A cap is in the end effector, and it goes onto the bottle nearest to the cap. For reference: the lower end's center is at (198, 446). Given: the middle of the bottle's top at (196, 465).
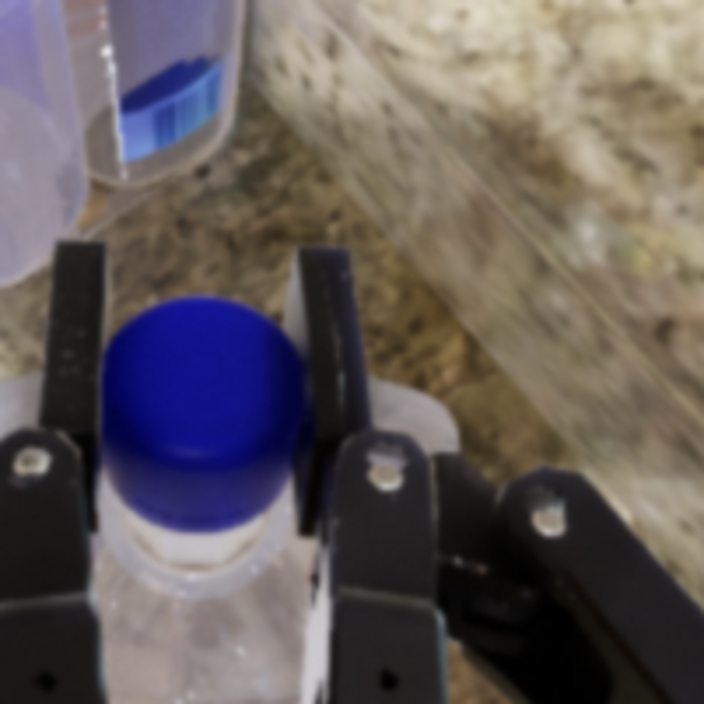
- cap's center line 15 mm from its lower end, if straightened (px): (199, 412)
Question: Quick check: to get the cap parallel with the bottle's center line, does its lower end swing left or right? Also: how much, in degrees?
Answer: right, 1°
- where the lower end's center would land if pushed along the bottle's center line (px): (198, 463)
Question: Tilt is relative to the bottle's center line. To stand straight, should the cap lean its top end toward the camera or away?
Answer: toward
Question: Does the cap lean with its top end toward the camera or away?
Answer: away
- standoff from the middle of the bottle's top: 8.2 mm
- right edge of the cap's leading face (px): (295, 448)
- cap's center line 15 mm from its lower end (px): (201, 389)
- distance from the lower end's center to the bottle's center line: 0.5 mm
